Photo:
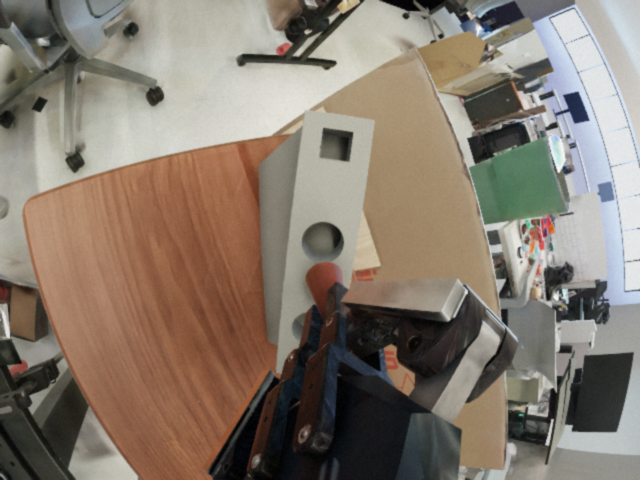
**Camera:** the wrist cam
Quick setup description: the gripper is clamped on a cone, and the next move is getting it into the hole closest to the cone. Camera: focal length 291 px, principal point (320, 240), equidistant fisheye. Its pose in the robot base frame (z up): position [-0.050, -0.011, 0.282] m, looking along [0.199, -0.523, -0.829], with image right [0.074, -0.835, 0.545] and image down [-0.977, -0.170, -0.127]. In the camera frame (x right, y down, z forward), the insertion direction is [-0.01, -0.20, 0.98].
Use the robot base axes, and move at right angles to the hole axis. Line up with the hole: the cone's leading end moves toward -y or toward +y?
+y

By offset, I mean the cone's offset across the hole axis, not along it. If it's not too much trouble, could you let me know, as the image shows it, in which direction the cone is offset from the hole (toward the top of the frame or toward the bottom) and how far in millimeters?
Toward the bottom of the frame, 19 mm

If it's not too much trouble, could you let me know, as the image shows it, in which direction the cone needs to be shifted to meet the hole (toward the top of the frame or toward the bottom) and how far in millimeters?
Toward the top of the frame, 19 mm

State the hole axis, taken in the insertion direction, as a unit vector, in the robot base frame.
[0.39, -0.47, -0.79]

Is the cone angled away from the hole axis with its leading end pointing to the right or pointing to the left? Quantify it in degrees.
left, 8°

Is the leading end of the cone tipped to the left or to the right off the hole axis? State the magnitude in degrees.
left, 8°

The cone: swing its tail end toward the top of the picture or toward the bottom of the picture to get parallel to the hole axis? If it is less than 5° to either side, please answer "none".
up

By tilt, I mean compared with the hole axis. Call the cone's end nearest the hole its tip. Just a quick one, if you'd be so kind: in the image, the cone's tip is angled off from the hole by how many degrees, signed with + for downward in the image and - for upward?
-16°

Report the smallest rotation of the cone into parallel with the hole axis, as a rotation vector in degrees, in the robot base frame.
[-9, 11, -11]

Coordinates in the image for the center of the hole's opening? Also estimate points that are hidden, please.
(322, 242)

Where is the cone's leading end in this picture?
(324, 277)

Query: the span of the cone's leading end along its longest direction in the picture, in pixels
38 px

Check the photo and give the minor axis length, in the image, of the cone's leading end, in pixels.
30 px

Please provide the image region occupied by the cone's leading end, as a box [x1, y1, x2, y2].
[305, 261, 342, 292]

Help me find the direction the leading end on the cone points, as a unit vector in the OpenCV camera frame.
[-0.15, -0.47, 0.87]

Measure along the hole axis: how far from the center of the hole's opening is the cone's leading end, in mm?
Unclear from nearly end-on: probably 14 to 35 mm. A side view would settle it.

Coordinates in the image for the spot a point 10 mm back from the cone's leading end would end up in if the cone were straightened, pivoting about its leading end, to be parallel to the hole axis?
(324, 283)

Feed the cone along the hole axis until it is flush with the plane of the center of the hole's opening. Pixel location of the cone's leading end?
(323, 268)

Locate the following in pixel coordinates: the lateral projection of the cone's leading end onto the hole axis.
(323, 249)
